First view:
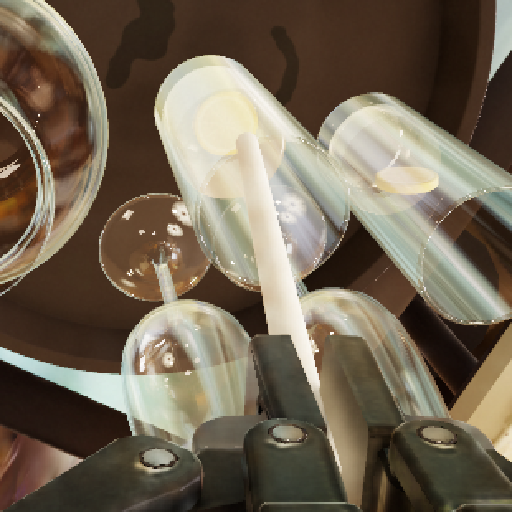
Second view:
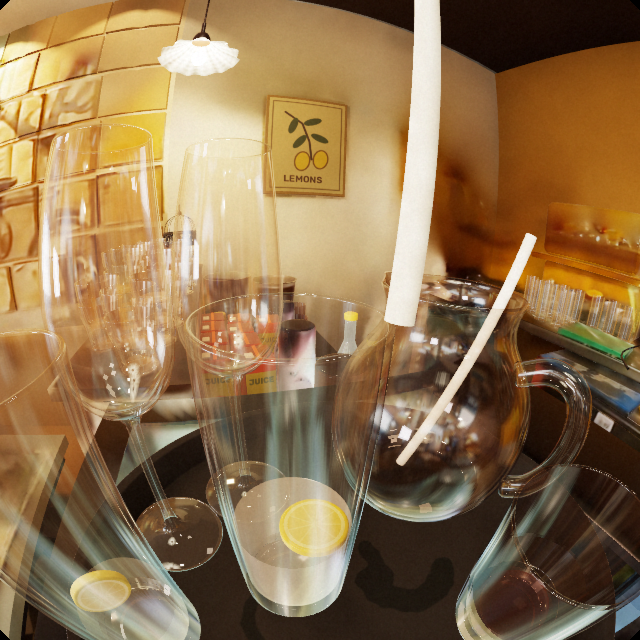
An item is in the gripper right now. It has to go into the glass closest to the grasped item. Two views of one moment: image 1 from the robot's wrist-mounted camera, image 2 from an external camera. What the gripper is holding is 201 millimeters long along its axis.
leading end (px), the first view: [246, 143]
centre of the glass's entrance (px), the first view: [272, 213]
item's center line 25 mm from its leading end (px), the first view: [251, 163]
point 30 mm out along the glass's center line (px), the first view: [292, 242]
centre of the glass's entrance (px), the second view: [289, 317]
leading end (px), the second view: [399, 322]
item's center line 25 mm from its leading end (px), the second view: [414, 225]
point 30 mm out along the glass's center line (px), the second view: [290, 209]
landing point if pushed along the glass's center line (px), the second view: [398, 333]
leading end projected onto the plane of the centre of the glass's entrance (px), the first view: [244, 140]
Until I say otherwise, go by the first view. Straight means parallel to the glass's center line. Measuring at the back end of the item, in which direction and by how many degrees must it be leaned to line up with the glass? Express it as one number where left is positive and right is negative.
-8°
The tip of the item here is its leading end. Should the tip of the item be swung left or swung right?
It should be swung left.
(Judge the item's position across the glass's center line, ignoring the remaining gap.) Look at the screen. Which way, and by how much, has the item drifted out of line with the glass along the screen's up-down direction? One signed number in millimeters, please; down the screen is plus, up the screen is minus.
-28 mm
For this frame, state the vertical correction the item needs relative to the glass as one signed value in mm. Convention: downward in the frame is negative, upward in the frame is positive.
-28 mm
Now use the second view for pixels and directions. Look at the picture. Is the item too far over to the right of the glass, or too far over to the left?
right
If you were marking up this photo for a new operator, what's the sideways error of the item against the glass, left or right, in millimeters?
Right, 30 mm
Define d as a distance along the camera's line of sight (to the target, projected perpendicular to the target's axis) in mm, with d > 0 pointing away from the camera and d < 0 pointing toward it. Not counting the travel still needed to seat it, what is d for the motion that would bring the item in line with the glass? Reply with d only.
8
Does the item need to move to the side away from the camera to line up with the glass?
Yes
